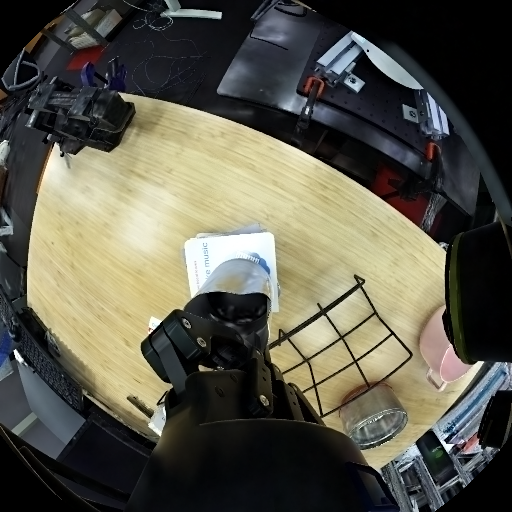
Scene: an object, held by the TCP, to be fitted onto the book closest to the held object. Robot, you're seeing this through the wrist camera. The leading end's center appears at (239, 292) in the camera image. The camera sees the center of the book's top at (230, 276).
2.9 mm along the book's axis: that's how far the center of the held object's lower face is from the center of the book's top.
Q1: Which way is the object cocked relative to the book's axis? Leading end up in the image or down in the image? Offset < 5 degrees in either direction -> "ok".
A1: ok
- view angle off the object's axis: 21 degrees
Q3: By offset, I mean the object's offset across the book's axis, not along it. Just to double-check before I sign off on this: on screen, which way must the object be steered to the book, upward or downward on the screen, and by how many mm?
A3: Upward, 16 mm
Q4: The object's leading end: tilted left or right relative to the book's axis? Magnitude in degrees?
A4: 0 degrees
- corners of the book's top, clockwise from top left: (183, 240), (273, 231), (279, 312), (194, 315)
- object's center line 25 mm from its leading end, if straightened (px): (235, 299)
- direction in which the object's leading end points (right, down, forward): [0.07, -0.17, 0.98]
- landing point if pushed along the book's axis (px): (239, 291)
